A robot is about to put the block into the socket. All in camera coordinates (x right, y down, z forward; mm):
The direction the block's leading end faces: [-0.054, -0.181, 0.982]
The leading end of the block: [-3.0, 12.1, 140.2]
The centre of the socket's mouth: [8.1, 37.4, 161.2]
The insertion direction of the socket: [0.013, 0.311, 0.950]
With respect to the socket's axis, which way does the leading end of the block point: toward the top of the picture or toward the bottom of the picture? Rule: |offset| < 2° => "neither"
Up
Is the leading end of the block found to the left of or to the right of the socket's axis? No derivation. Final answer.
Left
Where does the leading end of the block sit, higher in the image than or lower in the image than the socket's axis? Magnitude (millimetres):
17.5 mm higher
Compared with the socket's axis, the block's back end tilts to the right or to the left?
Right
